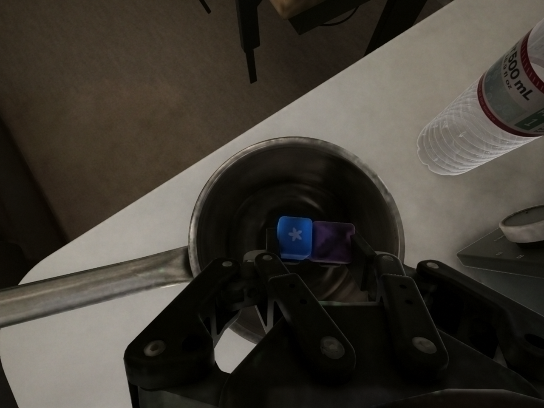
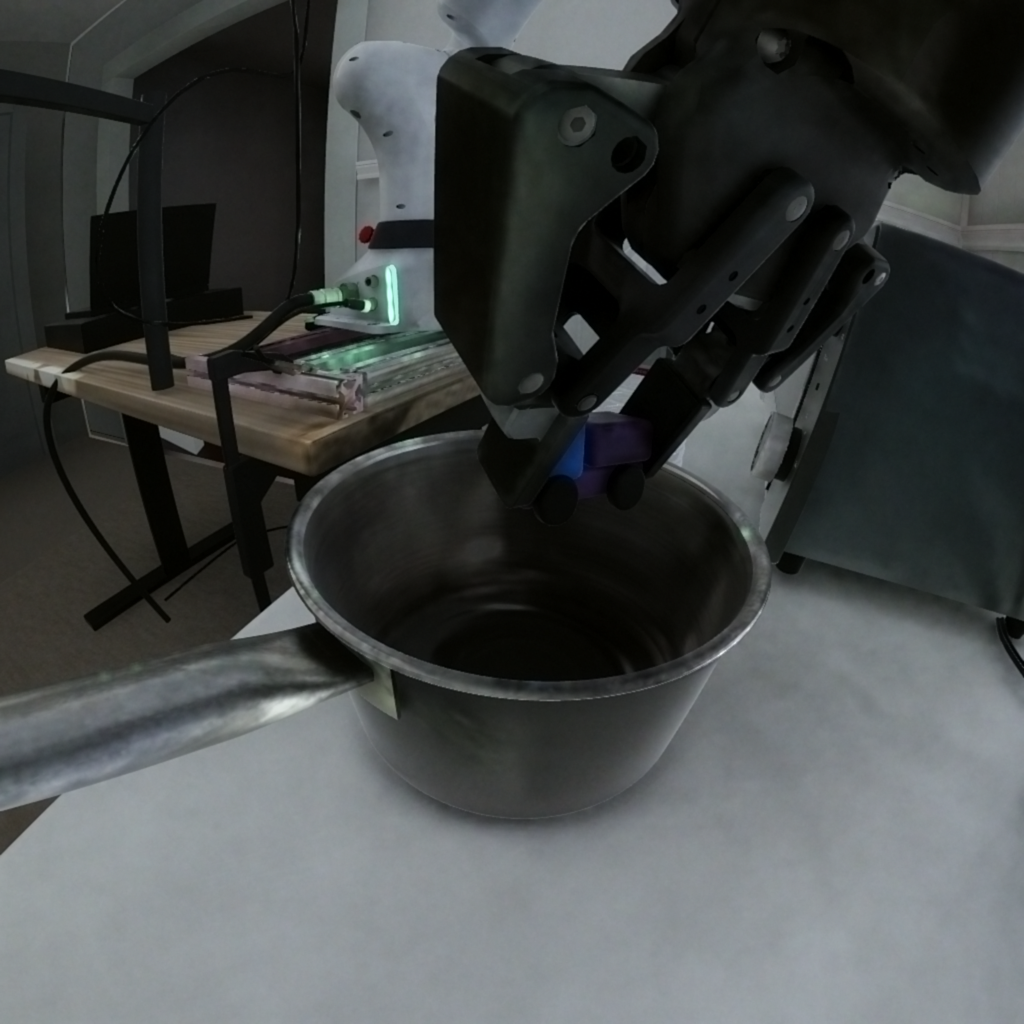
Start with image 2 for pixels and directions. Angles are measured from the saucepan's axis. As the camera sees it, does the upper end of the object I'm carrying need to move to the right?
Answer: Yes
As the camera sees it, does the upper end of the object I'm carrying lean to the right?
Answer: No
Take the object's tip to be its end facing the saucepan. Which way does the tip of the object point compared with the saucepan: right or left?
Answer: Right
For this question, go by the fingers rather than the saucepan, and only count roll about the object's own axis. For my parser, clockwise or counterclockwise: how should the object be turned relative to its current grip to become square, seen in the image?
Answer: counterclockwise
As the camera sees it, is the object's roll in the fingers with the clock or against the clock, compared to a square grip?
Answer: with the clock
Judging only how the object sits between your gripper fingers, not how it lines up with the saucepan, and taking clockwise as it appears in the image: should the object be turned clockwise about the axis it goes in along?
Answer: No
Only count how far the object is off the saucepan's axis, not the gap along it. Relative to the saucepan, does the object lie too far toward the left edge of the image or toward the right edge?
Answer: It lies too far toward the right edge.
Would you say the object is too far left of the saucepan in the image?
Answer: No
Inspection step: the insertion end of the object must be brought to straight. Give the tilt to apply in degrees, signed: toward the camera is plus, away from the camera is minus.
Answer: -9°
